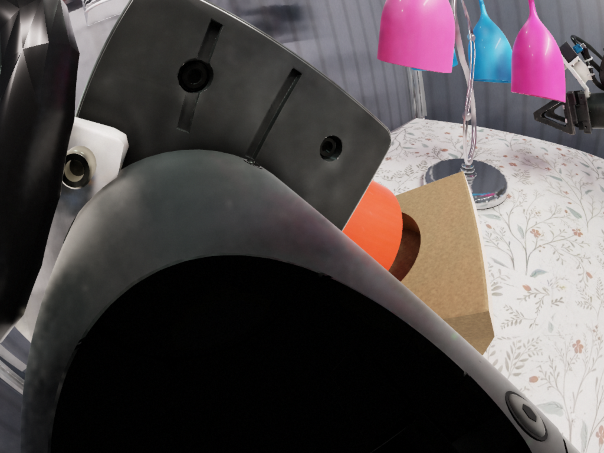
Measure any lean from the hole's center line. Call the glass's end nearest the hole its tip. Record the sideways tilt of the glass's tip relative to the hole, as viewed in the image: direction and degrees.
Right, 21.8°
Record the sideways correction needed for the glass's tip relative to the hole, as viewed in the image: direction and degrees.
Left, 21.8°
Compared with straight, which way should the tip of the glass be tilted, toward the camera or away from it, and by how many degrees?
Toward the camera, 7.2°
